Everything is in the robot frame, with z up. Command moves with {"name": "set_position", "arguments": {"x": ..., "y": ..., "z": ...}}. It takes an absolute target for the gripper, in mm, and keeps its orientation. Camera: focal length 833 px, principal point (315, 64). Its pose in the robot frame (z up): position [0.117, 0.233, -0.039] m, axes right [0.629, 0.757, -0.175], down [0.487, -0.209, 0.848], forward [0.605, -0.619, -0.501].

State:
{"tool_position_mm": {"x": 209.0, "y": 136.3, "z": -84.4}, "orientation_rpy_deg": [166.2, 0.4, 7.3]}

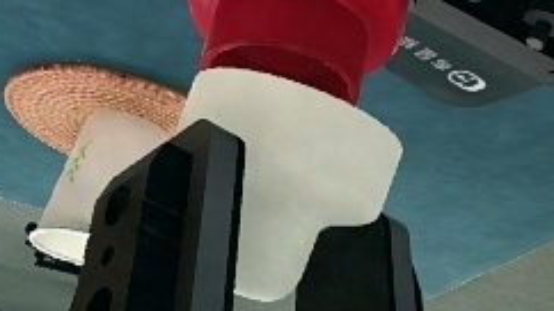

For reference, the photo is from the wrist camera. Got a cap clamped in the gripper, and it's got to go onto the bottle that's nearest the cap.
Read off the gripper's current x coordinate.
209.0 mm
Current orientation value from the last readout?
[166.2, 0.4, 7.3]
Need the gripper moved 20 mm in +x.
{"name": "set_position", "arguments": {"x": 229.0, "y": 136.3, "z": -84.4}}
